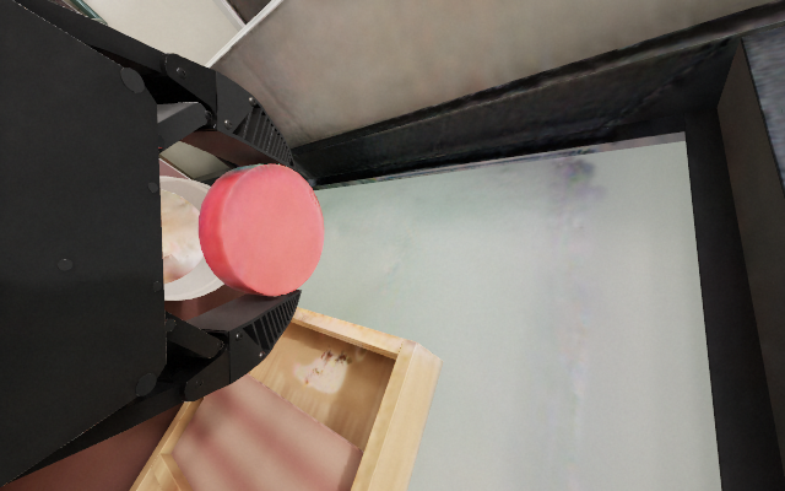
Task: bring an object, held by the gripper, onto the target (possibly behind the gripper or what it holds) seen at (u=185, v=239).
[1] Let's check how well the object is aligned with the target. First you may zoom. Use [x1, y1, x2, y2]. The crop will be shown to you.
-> [40, 41, 490, 491]
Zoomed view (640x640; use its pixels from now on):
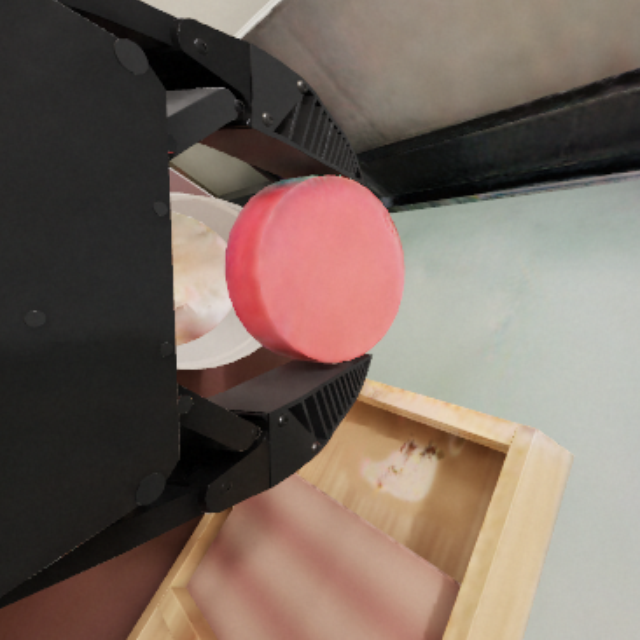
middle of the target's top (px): x=206, y=282
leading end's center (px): x=318, y=270
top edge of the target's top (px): x=208, y=195
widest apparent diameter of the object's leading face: 182 px
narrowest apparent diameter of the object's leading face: 154 px
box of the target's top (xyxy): [82, 195, 294, 368]
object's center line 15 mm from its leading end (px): x=346, y=269
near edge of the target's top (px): x=80, y=280
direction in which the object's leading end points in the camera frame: [-0.91, -0.02, 0.41]
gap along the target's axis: 20.5 mm
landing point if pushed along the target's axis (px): x=294, y=269

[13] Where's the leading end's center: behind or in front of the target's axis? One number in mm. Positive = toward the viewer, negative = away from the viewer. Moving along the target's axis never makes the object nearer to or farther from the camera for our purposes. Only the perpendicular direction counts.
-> -31.6

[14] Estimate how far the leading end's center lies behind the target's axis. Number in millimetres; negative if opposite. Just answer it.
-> 31.6

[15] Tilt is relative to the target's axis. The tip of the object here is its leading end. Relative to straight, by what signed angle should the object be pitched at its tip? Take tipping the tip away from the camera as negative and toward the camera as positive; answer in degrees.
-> -13.5°

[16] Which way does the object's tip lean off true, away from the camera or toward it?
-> Toward

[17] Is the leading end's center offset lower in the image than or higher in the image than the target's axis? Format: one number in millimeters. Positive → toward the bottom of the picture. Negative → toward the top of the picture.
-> -6.5

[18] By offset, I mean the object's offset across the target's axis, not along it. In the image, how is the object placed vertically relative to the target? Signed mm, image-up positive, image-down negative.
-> +6.5 mm
